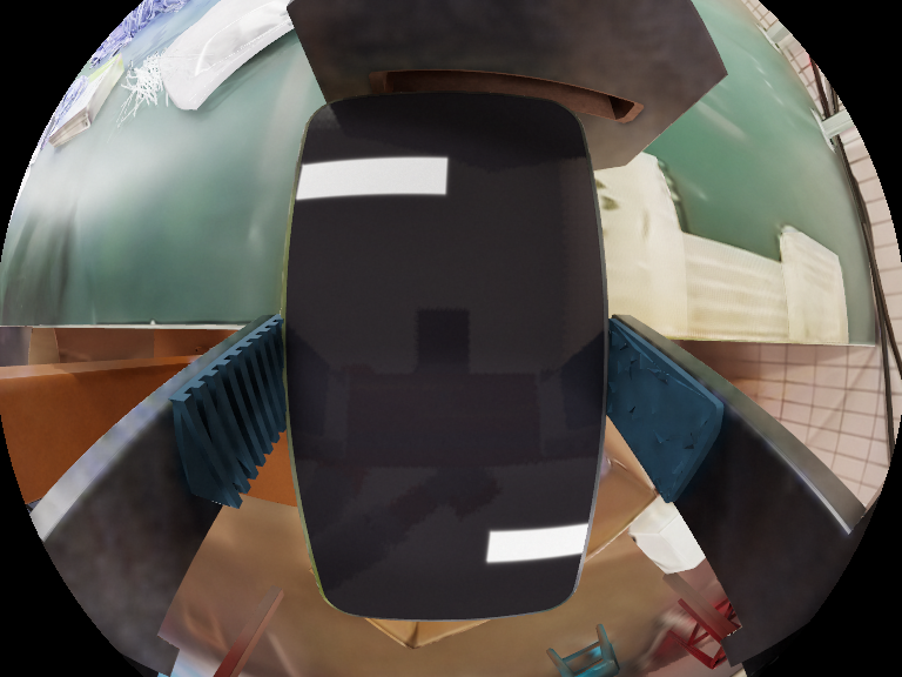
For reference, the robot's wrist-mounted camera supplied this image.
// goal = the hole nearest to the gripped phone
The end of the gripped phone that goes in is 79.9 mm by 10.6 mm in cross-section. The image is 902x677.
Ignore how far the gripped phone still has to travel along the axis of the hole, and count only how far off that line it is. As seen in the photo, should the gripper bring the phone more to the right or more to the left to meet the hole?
It should bring it more to the right.

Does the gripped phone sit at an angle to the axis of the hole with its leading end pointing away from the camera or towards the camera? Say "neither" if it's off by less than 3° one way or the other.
neither

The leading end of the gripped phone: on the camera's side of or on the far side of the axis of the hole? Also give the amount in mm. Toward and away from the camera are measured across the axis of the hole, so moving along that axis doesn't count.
3.4 mm to the camera's side

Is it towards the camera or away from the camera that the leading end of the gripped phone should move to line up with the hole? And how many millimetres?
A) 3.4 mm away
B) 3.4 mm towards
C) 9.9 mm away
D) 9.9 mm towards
A

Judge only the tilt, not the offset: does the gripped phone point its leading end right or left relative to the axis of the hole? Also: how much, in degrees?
0°

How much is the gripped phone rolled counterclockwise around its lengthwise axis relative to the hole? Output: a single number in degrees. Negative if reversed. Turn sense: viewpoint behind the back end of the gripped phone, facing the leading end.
1

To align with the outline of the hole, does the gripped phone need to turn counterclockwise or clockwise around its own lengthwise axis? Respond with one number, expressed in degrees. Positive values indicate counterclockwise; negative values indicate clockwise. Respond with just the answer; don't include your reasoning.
-1

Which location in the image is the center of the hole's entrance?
(516, 88)

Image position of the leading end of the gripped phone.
(444, 99)

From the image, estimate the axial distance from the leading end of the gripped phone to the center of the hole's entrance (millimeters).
6.7

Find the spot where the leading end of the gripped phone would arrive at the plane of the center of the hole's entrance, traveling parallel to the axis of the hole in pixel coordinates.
(444, 84)

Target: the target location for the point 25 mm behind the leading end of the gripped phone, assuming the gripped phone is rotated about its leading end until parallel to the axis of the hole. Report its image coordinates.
(445, 166)
